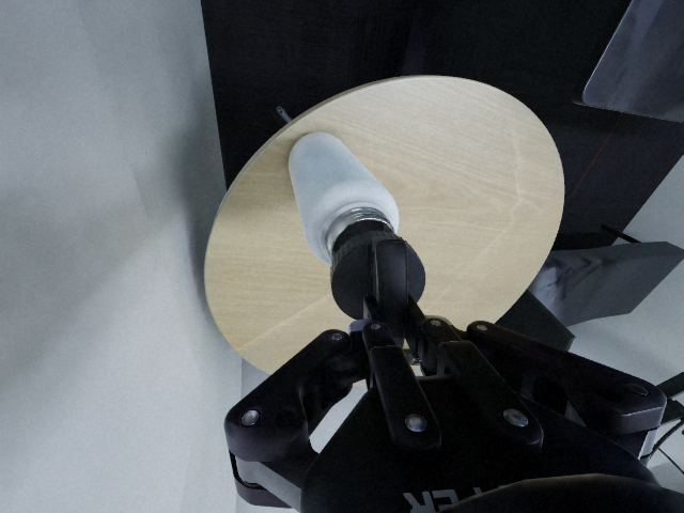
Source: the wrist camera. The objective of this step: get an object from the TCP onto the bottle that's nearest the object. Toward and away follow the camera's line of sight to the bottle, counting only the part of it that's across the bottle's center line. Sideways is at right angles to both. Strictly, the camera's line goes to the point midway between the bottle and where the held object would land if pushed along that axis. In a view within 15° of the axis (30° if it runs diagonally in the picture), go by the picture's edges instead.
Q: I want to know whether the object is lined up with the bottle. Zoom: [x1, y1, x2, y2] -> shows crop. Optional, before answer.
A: [250, 170, 450, 370]
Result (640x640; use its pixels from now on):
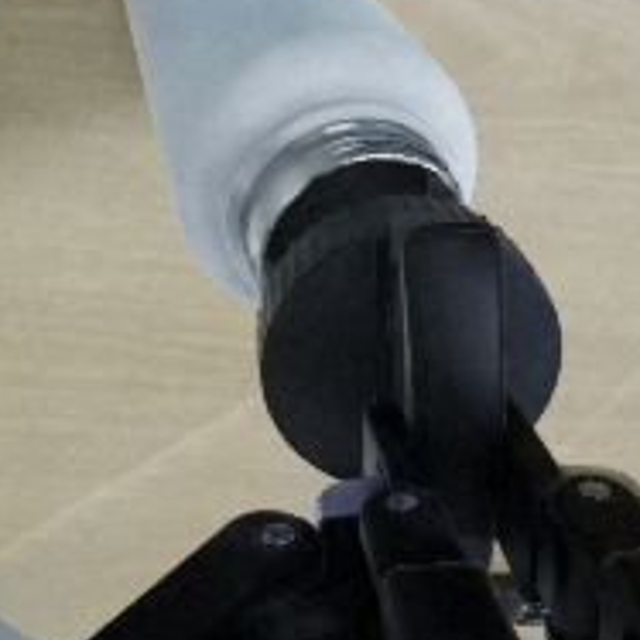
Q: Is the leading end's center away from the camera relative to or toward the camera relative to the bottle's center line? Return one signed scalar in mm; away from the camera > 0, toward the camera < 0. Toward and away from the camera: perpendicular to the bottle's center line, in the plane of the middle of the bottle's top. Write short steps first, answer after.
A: Leading end at (397, 326), bottle at (365, 254)
Gap along the axis ≈ 20.4 mm
Pushed straight on, it lands at (372, 278)
Its miss has a component of 24.9 px away from the camera
Scale that way ≈ 2.98 px/mm
Offset = 24.9 / 2.98 = 8.4 mm
Final answer: +8.4
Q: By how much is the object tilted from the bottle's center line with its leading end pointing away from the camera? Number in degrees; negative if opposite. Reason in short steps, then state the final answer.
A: If it were straight, the object would be seen about 44° from end-on
It's seen about 29° from end-on
Its rear end leans 44 - 29 = 15° toward the camera, so its leading end points away from the camera
Final answer: +15
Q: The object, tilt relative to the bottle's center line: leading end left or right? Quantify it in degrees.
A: right, 4°
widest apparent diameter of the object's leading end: 283 px
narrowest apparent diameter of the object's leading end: 246 px
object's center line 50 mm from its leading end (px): (439, 445)
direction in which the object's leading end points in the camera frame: [-0.06, -0.41, 0.91]
